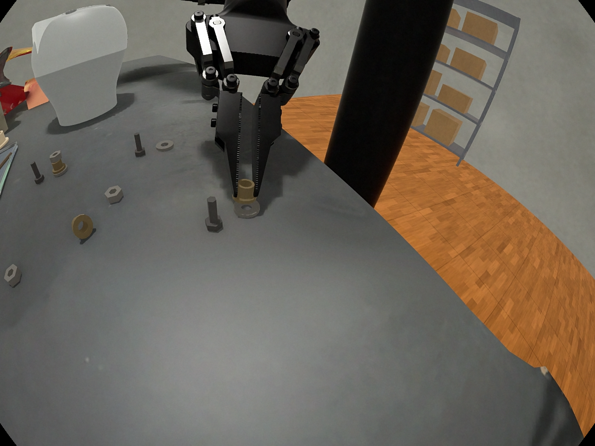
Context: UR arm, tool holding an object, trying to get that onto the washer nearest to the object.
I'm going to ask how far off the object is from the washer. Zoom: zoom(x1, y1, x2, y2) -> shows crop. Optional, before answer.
zoom(190, 170, 290, 270)
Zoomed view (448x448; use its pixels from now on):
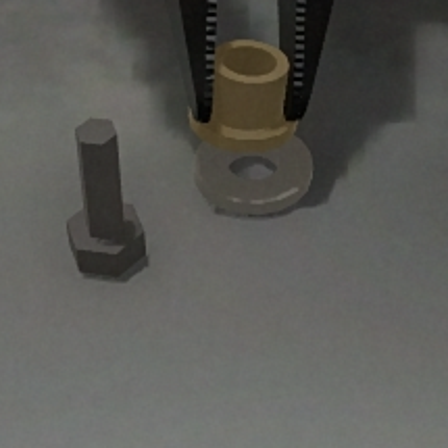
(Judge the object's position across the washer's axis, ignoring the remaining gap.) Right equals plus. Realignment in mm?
2 mm
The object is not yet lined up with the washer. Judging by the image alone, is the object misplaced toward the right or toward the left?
Toward the left
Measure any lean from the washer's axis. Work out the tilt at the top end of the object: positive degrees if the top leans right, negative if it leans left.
+4°
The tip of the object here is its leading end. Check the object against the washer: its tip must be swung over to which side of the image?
Right
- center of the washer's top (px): (253, 161)
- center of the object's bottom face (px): (242, 120)
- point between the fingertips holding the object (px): (249, 134)
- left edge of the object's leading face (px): (188, 116)
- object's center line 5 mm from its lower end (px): (246, 87)
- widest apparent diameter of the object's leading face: 109 px
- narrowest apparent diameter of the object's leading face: 63 px
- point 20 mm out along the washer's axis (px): (258, 37)
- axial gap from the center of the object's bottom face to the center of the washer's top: 7 mm
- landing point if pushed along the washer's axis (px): (241, 161)
